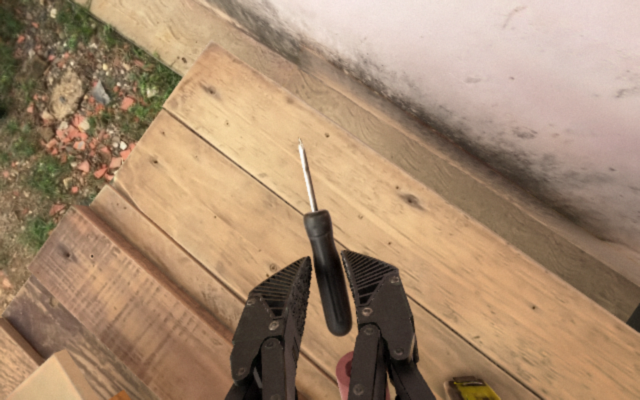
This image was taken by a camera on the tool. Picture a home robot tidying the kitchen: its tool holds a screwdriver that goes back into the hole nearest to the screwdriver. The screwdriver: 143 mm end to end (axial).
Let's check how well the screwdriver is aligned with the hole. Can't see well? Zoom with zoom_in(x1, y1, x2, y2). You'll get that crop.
zoom_in(250, 210, 440, 400)
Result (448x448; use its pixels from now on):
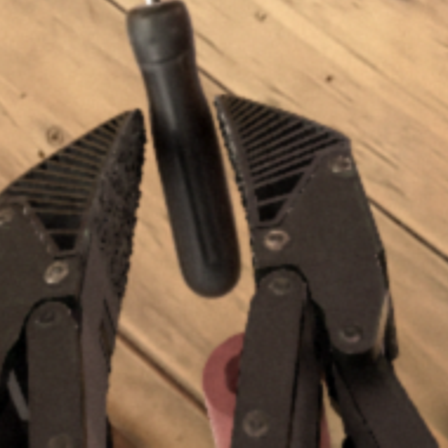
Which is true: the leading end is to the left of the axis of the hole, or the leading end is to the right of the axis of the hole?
left
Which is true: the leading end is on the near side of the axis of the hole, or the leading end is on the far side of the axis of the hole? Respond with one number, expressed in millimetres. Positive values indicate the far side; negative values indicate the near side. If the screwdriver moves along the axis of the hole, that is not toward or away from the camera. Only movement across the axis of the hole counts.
+0.9
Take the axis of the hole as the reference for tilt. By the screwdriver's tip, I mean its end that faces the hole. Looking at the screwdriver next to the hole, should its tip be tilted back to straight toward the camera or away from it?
Its tip should be tilted back away from the camera.
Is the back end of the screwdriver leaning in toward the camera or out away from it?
away
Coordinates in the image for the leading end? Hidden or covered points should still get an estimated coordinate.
(216, 293)
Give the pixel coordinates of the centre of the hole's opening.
(258, 371)
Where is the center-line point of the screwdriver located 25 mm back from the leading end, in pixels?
(200, 214)
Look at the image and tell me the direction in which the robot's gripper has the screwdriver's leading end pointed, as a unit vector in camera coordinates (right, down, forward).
[0.20, 0.98, 0.07]
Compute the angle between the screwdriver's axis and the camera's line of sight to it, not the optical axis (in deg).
61
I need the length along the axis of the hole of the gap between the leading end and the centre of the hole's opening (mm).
30.1
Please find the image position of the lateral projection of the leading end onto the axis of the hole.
(240, 290)
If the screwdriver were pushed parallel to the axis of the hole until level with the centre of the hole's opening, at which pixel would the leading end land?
(235, 374)
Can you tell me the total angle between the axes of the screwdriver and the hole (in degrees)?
9
